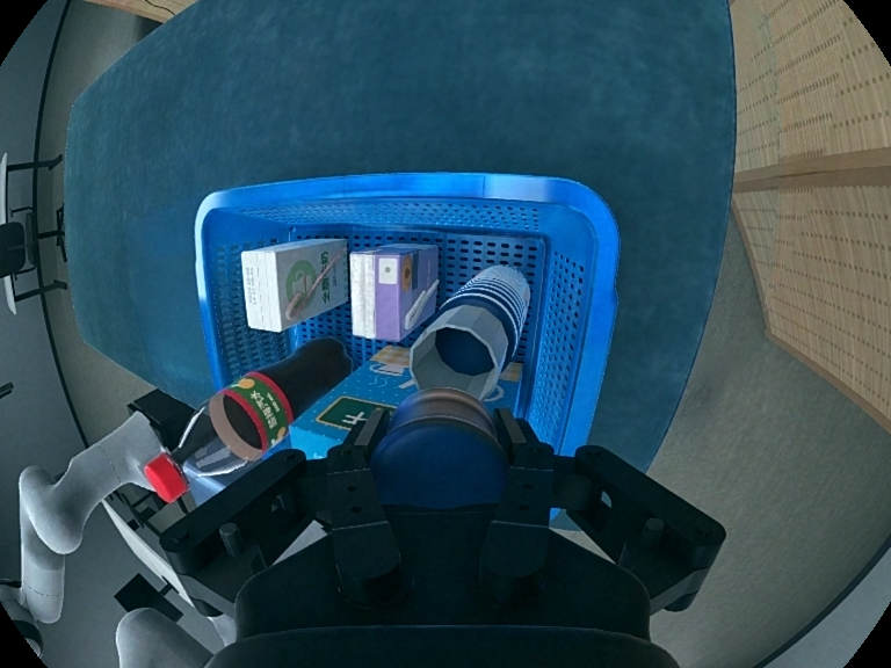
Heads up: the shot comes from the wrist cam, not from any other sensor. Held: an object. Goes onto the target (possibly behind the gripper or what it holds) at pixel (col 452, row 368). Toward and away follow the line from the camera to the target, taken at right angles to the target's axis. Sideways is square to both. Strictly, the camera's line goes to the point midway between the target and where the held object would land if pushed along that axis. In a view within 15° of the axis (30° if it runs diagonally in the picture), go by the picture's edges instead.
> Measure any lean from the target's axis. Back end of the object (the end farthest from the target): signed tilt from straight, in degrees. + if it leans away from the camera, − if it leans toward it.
-14°
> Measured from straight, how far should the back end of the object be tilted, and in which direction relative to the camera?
14°, away from the camera
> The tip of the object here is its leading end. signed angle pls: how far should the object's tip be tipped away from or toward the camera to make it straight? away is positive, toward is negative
-14°
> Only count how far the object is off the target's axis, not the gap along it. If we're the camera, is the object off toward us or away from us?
away from us
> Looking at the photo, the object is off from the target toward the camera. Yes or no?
No
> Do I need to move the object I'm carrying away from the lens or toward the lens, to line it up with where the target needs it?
I need to move it toward the lens.
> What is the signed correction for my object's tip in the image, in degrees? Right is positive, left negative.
10°
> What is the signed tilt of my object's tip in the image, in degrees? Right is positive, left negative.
-10°
